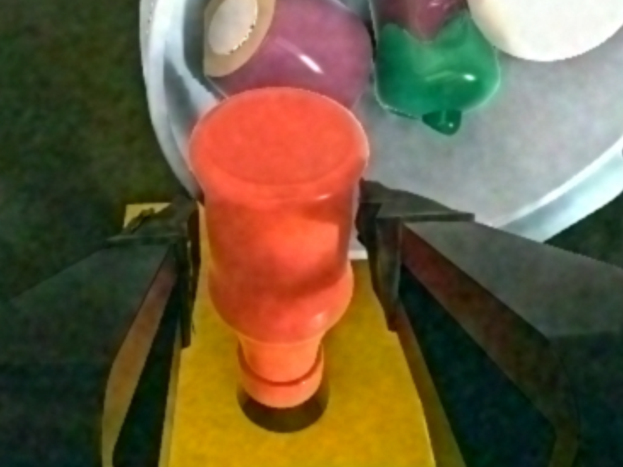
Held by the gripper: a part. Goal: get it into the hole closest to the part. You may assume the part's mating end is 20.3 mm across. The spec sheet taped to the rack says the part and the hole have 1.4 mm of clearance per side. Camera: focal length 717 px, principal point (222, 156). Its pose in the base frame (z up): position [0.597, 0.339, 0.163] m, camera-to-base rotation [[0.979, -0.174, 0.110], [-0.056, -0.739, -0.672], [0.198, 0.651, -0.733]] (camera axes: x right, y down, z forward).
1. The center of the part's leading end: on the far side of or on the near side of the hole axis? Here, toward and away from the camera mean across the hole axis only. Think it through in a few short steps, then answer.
Leading end at (280, 372), hole at (282, 388)
Gap along the axis ≈ 4.3 mm
Pushed straight in, it lands at (280, 381)
Its miss has a component of 6.9 px to the far side
Scale that way ≈ 3.67 px/mm
Offset = 6.9 / 3.67 = 1.9 mm
=> far side
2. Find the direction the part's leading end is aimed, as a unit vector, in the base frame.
[0.00, -1.00, 0.02]
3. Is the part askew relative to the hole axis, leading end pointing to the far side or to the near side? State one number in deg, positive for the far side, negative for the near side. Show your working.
If it were straight, the part would be seen about 31° from end-on
It's seen about 32° from end-on
Its rear end leans 32 - 31 = 1° to the far side, so its leading end points to the near side
=> -1
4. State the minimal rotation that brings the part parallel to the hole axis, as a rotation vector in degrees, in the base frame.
[1, 0, 0]
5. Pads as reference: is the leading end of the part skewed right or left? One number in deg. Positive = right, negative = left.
1
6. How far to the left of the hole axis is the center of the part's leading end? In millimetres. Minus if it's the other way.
0.5
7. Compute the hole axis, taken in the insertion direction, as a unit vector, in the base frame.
[0.00, -1.00, 0.00]
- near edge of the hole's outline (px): (282, 433)
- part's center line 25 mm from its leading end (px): (279, 309)
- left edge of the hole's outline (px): (235, 387)
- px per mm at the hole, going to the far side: 3.7
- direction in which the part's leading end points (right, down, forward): [0.06, 0.75, 0.66]
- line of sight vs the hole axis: 30 deg
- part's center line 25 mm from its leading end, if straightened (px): (280, 311)
